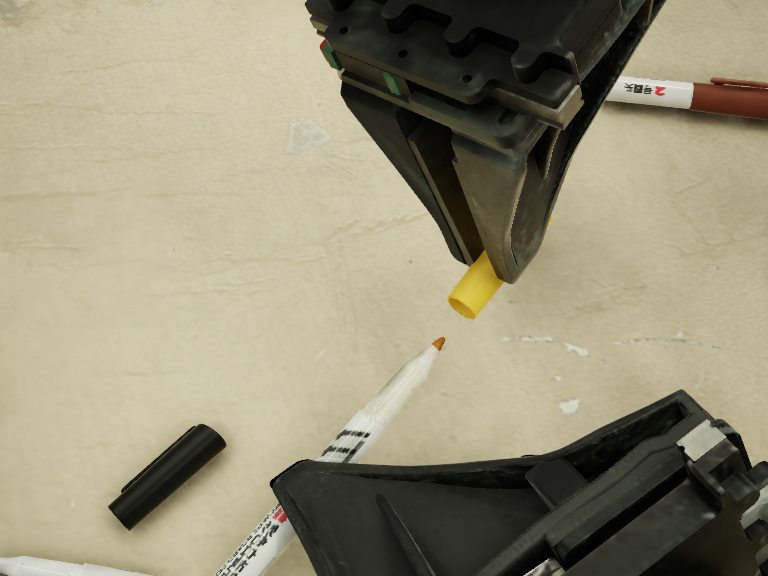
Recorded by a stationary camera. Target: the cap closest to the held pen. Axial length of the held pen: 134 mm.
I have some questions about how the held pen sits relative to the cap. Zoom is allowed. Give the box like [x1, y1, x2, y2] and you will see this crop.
[400, 270, 540, 410]
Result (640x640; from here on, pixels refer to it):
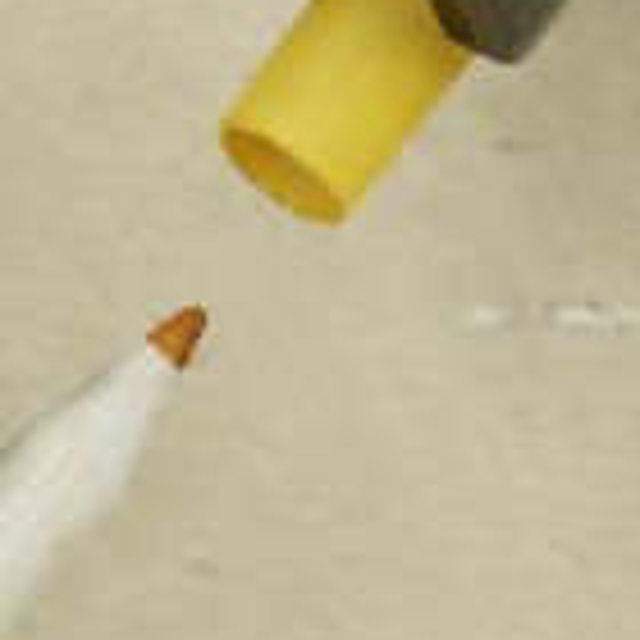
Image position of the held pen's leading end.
[202, 309]
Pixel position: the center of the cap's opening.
[279, 174]
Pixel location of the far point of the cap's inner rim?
[266, 191]
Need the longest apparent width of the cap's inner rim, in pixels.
140 px
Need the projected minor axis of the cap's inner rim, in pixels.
43 px
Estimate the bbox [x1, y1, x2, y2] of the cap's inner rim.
[222, 129, 336, 219]
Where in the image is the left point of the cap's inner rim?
[223, 131]
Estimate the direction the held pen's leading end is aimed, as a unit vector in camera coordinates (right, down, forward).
[0.65, -0.72, 0.25]
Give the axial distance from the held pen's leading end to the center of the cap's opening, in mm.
10.3 mm
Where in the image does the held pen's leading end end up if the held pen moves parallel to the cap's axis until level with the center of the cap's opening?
[292, 191]
